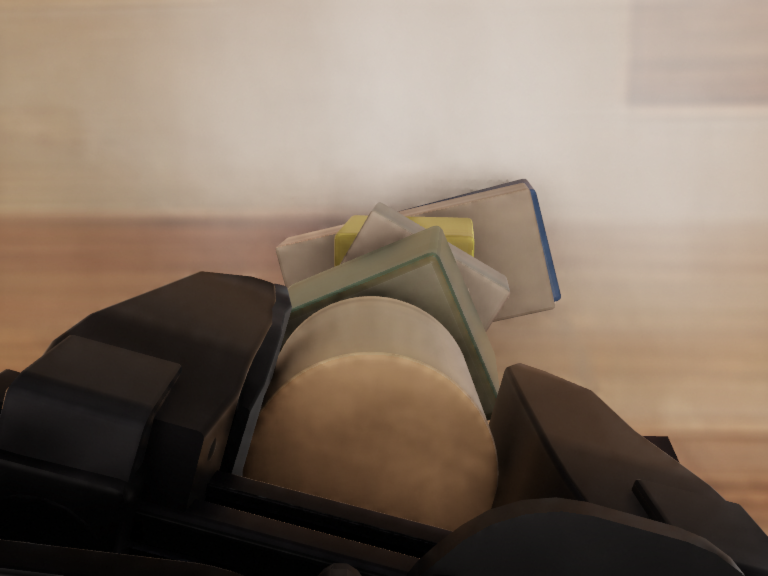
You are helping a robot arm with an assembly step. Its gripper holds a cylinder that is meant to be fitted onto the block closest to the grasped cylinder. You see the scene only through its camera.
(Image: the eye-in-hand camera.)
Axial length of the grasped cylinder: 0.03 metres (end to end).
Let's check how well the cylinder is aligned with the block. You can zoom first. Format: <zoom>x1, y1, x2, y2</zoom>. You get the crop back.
<zoom>190, 126, 640, 576</zoom>
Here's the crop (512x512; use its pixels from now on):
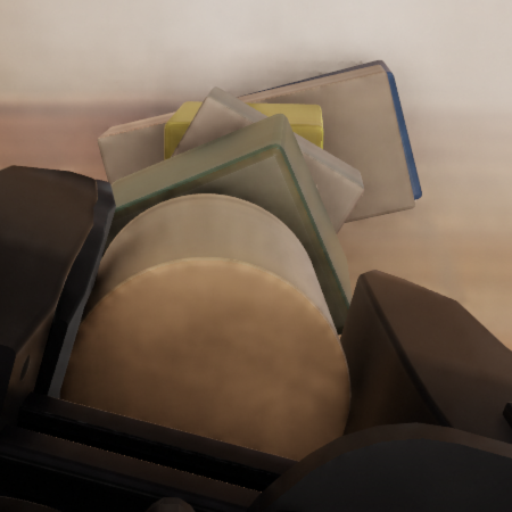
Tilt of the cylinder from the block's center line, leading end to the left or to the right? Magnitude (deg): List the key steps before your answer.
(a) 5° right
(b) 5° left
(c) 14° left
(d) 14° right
Leading end at [206, 303]
30 mm back along its center line: [205, 398]
If it were straight, that would be at [176, 402]
The difference has a component of 26.8 px to the right
At about 10.46 px/mm, that's 26.8 / 10.46 = 2.6 mm
Its tail end leans asin(2.6 / 30) = 5° that way, so its leading end points to the left
So: b
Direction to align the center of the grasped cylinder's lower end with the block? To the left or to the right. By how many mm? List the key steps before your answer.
Leading end at [206, 303], block at [213, 279]
Gap along the axis ≈ 8.6 mm
Pushed straight on, it lands at [212, 282]
Its miss has a component of 0.6 px to the left
Scale that way ≈ 7.6 px/mm
Offset = 0.6 / 7.6 = 0.1 mm
So: right, 0.1 mm
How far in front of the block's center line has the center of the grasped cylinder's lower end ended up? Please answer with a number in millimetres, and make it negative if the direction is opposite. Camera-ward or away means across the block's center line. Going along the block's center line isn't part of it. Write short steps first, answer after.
Leading end at [206, 303], block at [213, 279]
Gap along the axis ≈ 8.6 mm
Pushed straight on, it lands at [212, 282]
Its miss has a component of 3.0 px away from the viewer
Scale that way ≈ 7.26 px/mm
Offset = 3.0 / 7.26 = 0.4 mm
So: -0.4
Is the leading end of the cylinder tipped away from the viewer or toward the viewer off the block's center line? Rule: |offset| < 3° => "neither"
neither
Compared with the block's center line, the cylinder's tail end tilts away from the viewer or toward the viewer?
toward
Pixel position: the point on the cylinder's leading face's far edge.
[176, 405]
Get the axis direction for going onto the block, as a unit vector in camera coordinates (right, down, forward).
[0.08, -0.21, 0.98]
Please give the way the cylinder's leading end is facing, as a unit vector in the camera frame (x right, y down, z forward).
[-0.01, -0.19, 0.98]
